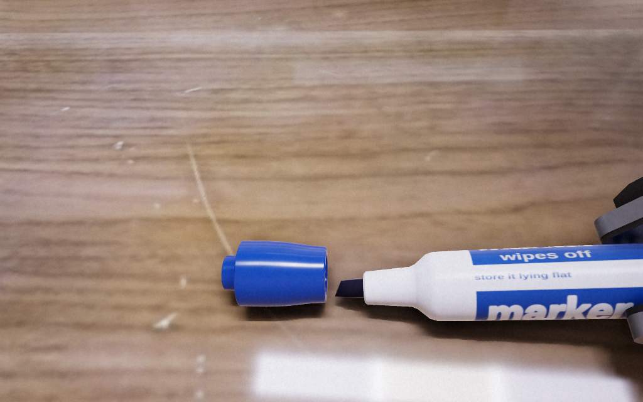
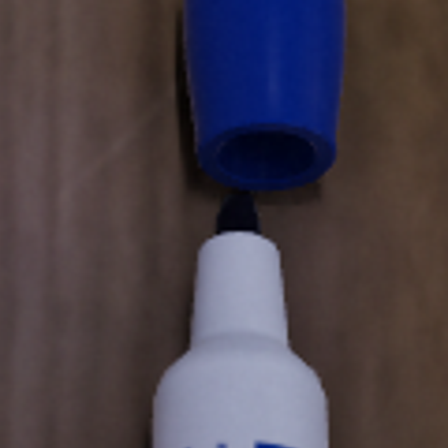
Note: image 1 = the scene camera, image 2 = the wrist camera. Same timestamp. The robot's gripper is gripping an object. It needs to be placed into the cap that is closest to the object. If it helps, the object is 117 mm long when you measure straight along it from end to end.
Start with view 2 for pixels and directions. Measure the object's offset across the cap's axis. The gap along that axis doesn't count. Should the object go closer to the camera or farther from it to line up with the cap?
Closer
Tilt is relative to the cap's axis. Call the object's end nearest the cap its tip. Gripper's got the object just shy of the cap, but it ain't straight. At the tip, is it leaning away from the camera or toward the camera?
Away
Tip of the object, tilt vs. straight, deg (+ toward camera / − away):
-7°
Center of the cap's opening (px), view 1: (326, 274)
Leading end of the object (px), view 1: (333, 291)
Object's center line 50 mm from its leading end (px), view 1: (525, 286)
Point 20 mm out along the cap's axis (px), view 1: (399, 275)
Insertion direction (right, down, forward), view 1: [-1.00, -0.01, 0.07]
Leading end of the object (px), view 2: (233, 190)
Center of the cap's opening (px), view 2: (266, 158)
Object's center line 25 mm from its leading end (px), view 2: (234, 389)
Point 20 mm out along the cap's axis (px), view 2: (269, 328)
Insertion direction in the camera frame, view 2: [-0.01, -0.97, 0.26]
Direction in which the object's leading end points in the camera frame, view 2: [-0.01, -0.92, 0.38]
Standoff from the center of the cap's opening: 2.1 mm
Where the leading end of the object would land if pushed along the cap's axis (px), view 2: (232, 173)
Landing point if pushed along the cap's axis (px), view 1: (326, 291)
